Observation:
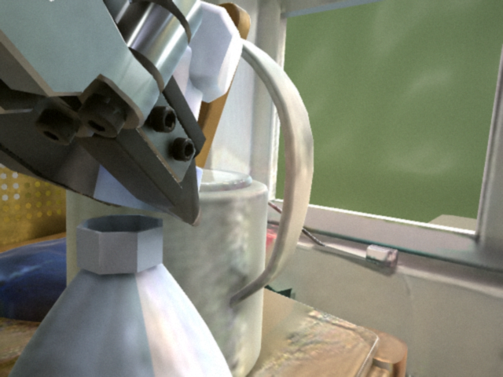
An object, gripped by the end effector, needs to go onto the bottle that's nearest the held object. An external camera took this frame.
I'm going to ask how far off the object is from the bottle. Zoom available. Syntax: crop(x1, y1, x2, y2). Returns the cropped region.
crop(50, 50, 350, 350)
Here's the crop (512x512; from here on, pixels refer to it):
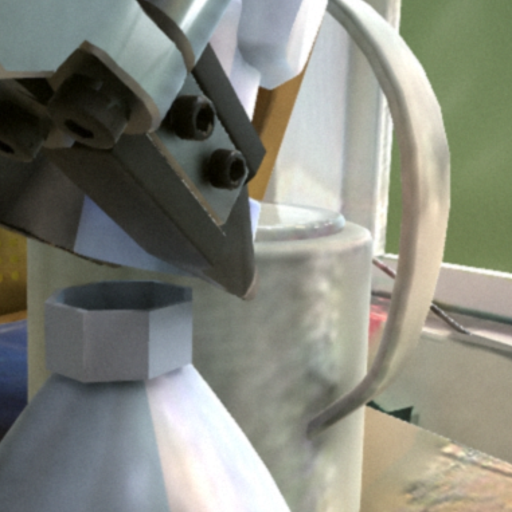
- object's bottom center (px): (163, 265)
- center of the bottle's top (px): (123, 294)
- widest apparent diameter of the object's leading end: 175 px
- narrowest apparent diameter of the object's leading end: 13 px
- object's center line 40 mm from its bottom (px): (204, 65)
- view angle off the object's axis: 86°
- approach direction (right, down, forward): [-0.05, 0.99, 0.14]
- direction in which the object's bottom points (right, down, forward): [-0.19, 0.98, -0.03]
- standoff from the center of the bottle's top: 5 mm
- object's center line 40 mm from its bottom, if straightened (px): (165, 53)
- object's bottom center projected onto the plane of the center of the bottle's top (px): (162, 291)
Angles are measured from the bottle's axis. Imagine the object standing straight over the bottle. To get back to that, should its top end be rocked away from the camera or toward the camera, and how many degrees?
Toward the camera, 6 degrees.
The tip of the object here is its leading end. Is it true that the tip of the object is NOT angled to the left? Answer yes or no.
no
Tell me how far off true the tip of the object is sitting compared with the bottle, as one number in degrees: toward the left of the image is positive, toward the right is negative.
11°
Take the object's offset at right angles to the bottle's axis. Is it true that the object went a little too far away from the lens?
Yes
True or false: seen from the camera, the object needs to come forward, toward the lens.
True
